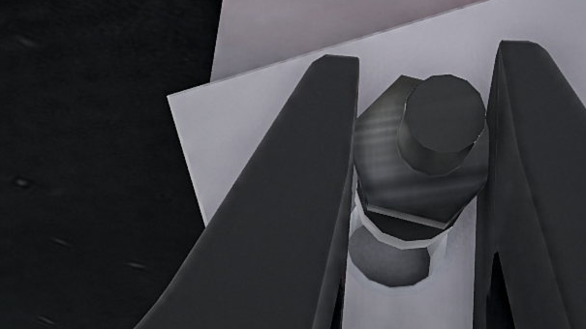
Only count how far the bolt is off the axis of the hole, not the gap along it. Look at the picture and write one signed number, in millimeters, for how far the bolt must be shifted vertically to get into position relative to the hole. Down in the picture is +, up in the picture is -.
+1.6 mm
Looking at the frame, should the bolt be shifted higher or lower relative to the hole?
Lower
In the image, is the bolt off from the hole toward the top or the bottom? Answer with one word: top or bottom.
top
